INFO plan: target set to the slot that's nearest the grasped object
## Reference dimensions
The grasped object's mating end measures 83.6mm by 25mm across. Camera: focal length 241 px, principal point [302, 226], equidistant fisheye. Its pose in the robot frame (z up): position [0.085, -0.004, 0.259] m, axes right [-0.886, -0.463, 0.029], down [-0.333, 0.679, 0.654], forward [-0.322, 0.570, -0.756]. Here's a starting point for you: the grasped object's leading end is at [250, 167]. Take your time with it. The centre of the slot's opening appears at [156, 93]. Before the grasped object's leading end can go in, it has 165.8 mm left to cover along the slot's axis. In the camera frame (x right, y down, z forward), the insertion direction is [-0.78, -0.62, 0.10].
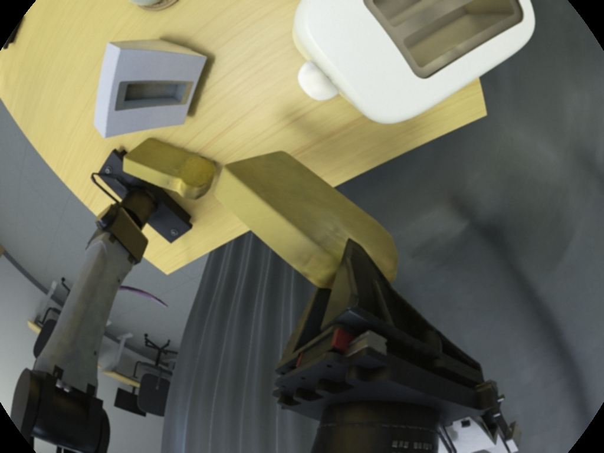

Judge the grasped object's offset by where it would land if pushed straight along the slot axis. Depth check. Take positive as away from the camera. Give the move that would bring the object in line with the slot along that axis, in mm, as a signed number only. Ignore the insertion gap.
+8.7
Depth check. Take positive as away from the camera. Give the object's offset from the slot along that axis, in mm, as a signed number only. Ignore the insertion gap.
-8.7
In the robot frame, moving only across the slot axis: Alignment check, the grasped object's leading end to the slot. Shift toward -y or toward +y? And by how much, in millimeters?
+y, 0.9 mm
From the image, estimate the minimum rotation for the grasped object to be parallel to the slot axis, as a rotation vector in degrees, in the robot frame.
[0, -1, 0]
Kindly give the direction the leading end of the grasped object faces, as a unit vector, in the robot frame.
[0.85, 0.00, -0.52]
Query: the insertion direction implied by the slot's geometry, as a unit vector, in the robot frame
[0.86, 0.00, -0.50]
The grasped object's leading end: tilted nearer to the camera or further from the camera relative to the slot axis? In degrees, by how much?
further, 1.1°
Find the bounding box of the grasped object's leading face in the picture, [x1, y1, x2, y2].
[212, 149, 281, 192]
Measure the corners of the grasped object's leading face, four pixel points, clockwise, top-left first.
[222, 163], [281, 149], [270, 170], [212, 192]
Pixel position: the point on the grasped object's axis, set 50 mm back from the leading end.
[298, 205]
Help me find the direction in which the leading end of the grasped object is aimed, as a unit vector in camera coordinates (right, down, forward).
[-0.77, -0.63, 0.12]
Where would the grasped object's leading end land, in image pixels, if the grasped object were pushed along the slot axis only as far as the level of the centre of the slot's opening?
[150, 93]
